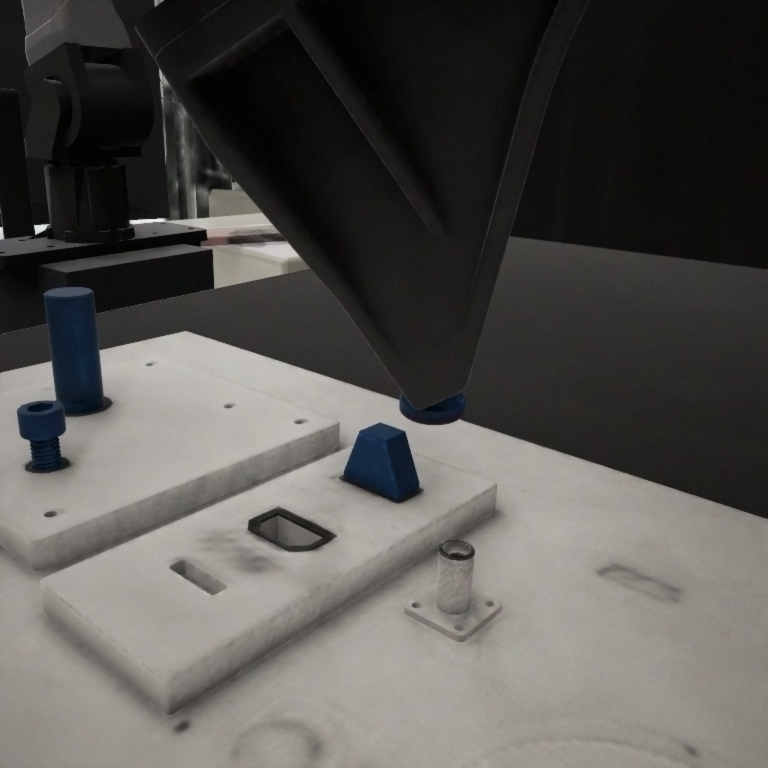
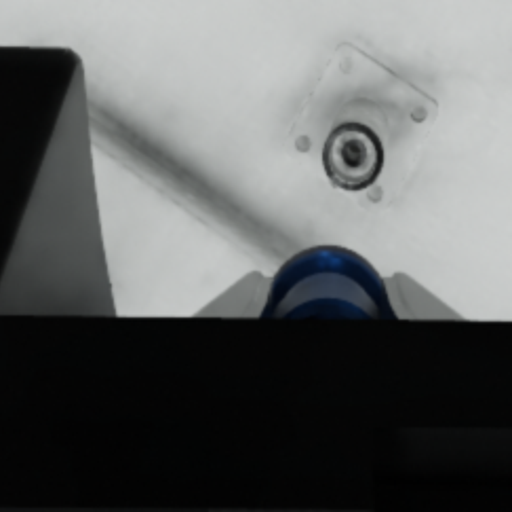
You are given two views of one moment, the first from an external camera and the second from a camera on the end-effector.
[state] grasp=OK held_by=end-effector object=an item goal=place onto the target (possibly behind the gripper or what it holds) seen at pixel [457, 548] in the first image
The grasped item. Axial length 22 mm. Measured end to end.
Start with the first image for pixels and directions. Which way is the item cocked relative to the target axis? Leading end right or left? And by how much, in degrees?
0°

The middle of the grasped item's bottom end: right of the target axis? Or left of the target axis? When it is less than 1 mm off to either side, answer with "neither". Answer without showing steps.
Left

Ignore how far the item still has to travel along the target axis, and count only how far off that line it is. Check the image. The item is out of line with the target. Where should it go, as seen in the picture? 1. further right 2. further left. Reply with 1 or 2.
1

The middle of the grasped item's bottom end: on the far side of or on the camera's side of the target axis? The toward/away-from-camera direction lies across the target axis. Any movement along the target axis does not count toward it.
Far side

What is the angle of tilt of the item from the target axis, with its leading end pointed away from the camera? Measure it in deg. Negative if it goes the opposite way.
5

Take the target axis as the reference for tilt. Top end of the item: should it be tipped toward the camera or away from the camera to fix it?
away
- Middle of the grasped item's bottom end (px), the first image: x=432, y=410
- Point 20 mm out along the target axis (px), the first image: x=462, y=470
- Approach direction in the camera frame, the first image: [-0.03, 0.94, 0.33]
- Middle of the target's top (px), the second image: x=352, y=157
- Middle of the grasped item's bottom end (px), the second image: x=326, y=317
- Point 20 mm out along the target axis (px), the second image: x=339, y=203
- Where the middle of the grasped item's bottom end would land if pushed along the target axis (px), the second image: x=350, y=218
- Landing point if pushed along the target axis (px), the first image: x=425, y=544

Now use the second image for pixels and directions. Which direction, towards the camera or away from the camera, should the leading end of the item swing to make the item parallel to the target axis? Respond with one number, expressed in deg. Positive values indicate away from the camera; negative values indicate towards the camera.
-2

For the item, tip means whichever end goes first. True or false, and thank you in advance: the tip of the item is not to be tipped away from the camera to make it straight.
True
